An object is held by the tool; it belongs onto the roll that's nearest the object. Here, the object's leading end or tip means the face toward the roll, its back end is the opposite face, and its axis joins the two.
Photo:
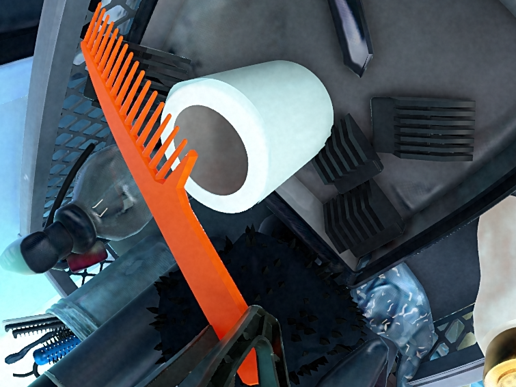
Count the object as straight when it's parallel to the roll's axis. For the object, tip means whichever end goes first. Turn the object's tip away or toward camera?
away
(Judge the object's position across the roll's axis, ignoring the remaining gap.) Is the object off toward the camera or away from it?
toward
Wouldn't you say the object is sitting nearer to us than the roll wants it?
Yes
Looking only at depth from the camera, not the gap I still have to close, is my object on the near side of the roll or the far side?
It's on the near side.
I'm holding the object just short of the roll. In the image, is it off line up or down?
up
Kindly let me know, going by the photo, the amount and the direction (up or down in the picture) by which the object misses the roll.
Up, 5 mm
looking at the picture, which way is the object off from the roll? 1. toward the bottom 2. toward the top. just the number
2
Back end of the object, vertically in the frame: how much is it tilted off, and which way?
15°, up
